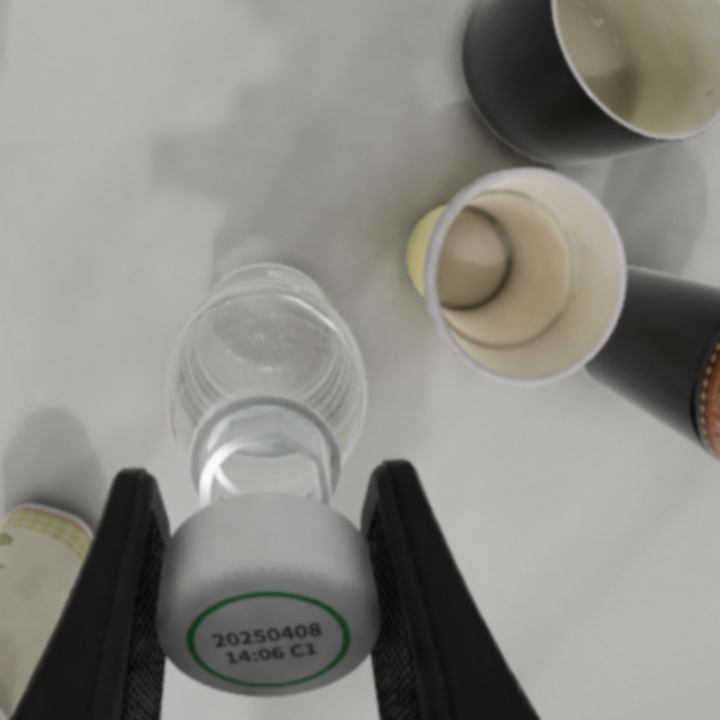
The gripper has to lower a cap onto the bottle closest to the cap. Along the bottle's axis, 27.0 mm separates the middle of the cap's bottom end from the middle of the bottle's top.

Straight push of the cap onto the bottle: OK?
Not yet. Swing the cap's back end 14° towards the camera, pivoting on its leading end. Then push it straight on.
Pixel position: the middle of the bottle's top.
(265, 494)
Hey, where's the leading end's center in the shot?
(266, 568)
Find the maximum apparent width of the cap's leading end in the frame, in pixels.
206 px
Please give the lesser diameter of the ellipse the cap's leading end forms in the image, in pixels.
140 px
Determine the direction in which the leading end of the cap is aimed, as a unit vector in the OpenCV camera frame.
[-0.04, -0.55, 0.83]
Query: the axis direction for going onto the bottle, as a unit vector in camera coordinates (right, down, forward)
[-0.02, -0.32, 0.95]
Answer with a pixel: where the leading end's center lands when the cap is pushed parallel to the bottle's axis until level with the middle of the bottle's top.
(266, 492)
